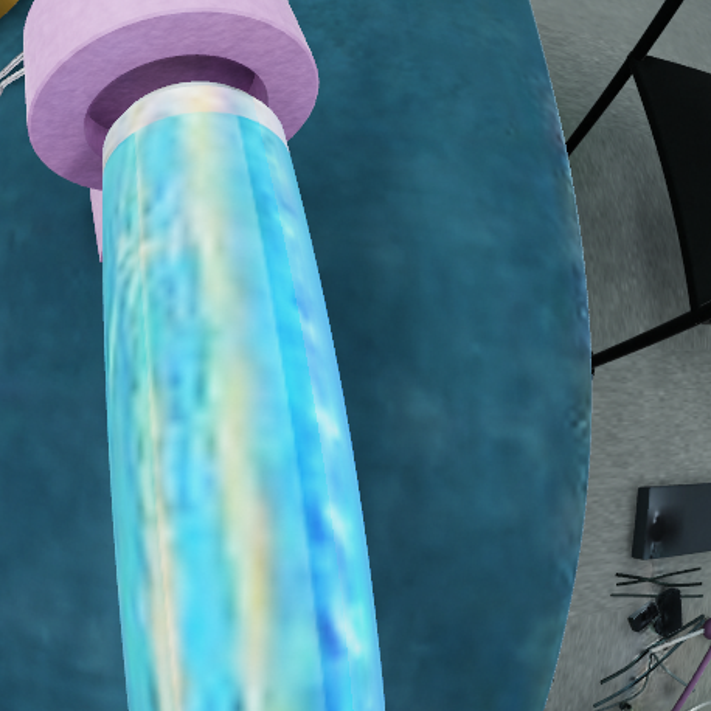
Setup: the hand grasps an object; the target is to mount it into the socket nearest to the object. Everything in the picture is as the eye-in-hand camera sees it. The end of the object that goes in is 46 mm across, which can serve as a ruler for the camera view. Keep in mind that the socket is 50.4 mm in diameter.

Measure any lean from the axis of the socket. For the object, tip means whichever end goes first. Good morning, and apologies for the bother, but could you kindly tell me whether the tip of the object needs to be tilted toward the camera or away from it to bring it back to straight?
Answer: Toward
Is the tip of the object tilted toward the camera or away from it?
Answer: away
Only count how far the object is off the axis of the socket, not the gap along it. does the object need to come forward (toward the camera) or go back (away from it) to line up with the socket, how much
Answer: back, 2.5 mm
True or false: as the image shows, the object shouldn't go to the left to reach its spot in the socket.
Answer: False
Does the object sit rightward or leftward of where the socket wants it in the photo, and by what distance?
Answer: Rightward, 2.7 mm
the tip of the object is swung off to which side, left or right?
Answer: right
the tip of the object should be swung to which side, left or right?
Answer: left
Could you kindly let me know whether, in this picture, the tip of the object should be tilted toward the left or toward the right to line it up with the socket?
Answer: The tip should be tilted toward the left.
